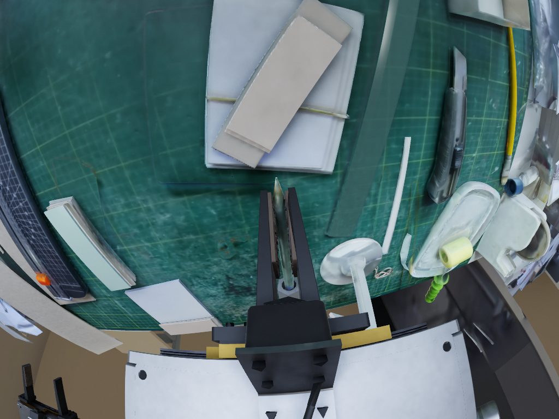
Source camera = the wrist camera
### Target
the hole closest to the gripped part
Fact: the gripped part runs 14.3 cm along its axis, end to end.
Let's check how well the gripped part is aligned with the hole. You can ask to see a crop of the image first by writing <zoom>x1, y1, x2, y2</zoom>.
<zoom>250, 230, 350, 330</zoom>
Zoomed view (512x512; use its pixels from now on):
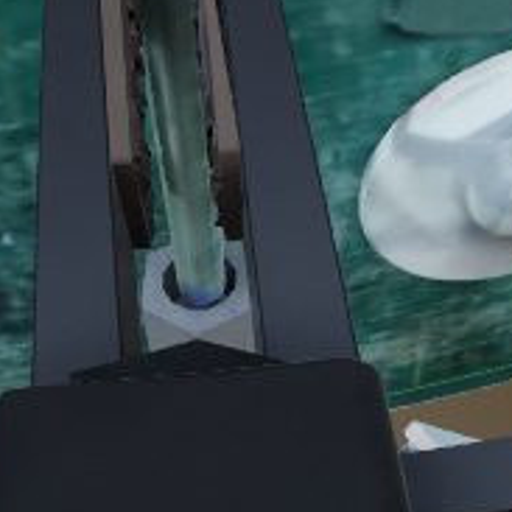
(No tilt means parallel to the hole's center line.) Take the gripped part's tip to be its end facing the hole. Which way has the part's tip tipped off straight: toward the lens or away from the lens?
Away from the lens, by 11°.
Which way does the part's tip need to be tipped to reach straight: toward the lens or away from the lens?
Toward the lens, by 11°.
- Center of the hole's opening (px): x=199, y=279
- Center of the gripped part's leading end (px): x=202, y=285
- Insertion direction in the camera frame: [0.11, 0.80, 0.60]
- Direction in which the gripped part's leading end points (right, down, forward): [0.08, 0.67, 0.74]
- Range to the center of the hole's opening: 25.6 cm
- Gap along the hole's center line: 1.2 mm
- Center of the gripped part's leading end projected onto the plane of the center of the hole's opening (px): x=202, y=289
